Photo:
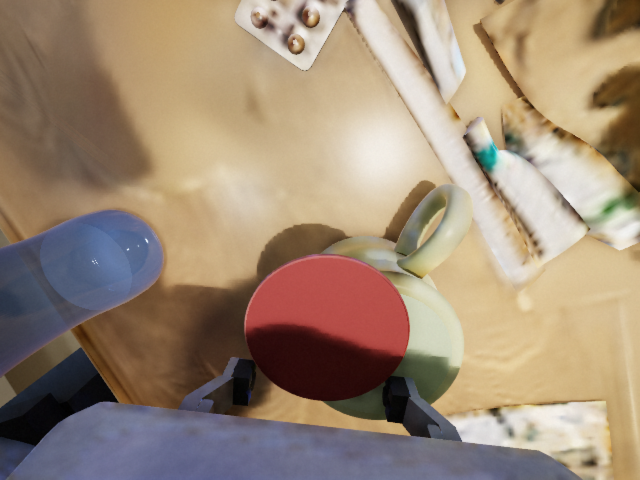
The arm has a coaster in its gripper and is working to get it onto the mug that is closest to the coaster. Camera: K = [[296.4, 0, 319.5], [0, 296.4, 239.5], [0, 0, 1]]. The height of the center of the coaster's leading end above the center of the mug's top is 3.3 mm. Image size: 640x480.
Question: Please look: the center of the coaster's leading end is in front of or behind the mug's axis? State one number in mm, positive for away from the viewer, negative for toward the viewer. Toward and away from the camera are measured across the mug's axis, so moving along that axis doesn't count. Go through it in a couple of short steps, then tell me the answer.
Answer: Leading end at [326, 330], mug at [378, 356]
Gap along the axis ≈ 3.3 mm
Pushed straight on, it lands at [326, 326]
Its miss has a component of 33.1 px toward the viewer
Scale that way ≈ 1.53 px/mm
Offset = 33.1 / 1.53 = 21.6 mm
Answer: -21.6
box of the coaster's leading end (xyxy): [246, 253, 408, 396]
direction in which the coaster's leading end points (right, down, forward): [0.03, -0.27, 0.96]
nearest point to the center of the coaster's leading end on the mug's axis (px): [379, 360]
